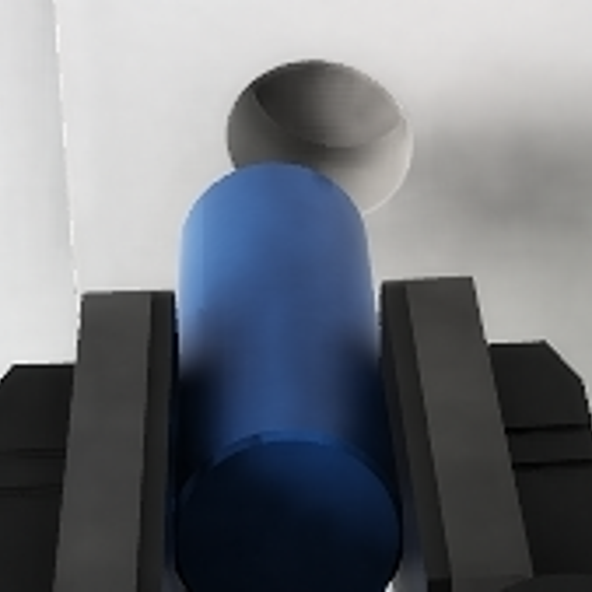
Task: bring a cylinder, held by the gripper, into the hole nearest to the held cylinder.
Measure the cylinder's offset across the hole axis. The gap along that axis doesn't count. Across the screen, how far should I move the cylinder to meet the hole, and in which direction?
1.8 mm to the right

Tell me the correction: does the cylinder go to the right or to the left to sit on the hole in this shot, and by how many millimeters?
To the right, 1.8 millimeters

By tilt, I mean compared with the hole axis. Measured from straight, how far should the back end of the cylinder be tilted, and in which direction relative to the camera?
11°, away from the camera

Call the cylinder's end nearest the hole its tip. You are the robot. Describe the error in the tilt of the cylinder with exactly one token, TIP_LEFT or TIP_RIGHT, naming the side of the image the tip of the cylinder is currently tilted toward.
TIP_LEFT

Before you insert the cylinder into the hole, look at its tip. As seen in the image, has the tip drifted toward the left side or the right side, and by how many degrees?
The left side, 7 degrees

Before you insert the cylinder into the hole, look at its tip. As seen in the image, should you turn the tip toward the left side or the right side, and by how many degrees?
The right side, 7 degrees
